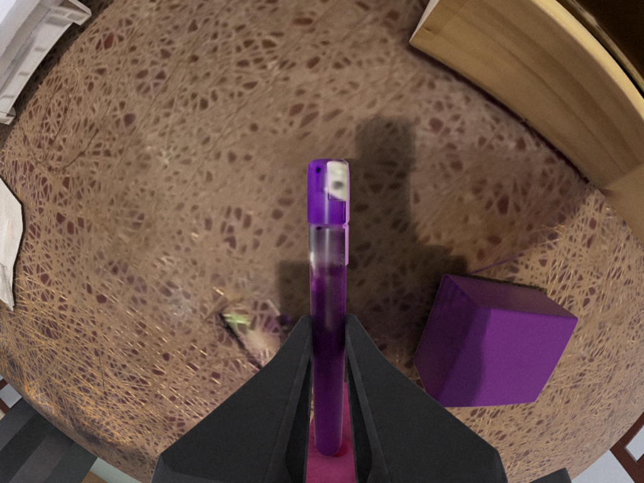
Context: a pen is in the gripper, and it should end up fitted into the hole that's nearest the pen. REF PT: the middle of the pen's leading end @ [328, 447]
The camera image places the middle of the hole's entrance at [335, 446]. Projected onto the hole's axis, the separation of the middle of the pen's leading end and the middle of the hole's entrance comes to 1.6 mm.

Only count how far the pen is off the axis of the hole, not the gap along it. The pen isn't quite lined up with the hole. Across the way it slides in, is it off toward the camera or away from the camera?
toward

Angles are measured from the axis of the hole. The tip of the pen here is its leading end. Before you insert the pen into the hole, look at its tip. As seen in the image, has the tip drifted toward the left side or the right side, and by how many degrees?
The right side, 4 degrees

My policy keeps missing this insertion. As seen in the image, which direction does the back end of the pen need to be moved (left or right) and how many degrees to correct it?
Right, 4 degrees

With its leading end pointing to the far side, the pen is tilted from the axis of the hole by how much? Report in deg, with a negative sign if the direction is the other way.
-2
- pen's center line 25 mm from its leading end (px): [328, 415]
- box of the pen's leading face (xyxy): [316, 439, 339, 456]
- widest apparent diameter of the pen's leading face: 24 px
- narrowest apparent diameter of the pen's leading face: 17 px
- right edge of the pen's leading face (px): [339, 448]
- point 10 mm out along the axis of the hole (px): [337, 434]
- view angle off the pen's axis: 39°
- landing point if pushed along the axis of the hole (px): [327, 449]
